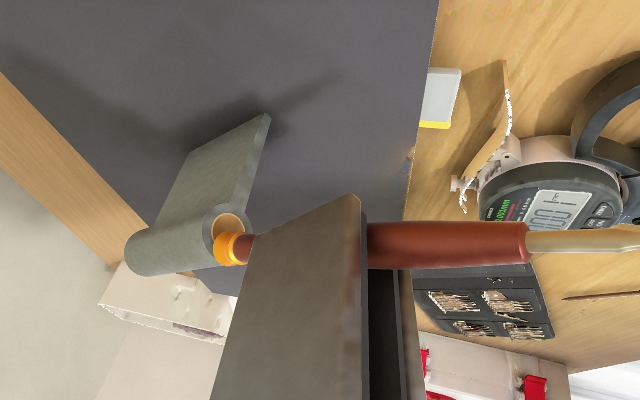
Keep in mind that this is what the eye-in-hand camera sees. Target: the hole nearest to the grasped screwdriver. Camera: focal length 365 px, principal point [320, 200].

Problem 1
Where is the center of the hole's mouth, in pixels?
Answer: [228, 232]
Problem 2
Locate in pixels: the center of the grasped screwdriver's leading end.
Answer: [227, 248]
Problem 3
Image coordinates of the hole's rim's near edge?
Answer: [213, 236]
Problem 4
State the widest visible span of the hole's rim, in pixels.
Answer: 37
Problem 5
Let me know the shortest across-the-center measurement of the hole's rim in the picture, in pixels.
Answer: 31
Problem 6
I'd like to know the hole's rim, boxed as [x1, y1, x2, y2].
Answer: [212, 214, 244, 251]
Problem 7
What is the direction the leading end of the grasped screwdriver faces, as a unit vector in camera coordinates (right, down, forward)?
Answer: [-0.70, 0.10, 0.70]
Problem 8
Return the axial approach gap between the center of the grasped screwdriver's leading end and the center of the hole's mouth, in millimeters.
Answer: 6.4
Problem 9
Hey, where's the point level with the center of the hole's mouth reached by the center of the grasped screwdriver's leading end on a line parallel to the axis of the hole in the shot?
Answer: [216, 250]
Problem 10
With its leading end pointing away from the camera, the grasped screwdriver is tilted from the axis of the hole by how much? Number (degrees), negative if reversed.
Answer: 6.1
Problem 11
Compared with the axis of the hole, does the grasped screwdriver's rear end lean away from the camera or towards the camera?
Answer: Towards
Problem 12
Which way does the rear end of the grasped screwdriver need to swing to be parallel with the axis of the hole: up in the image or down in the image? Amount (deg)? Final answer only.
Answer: 5.1° up
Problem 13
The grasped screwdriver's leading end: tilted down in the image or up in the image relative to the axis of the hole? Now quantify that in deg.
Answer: 5.1° up
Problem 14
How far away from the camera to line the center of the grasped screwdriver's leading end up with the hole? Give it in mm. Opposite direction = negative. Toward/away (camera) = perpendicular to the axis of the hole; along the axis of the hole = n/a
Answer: 6.5
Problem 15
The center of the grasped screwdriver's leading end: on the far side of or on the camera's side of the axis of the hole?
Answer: Camera's side
